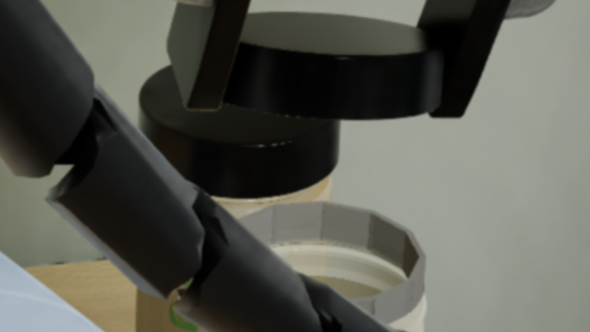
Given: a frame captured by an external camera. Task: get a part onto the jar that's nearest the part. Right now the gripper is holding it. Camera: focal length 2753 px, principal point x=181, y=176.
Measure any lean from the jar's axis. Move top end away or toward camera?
toward
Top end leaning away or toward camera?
away
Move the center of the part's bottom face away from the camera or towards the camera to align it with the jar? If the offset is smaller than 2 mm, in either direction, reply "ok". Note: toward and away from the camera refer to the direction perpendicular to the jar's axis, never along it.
ok
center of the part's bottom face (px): x=319, y=94
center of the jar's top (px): x=322, y=250
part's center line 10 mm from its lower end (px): x=323, y=47
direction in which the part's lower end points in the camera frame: [-0.06, 0.97, 0.23]
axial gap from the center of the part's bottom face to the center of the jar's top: 37.9 mm
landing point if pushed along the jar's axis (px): x=309, y=251
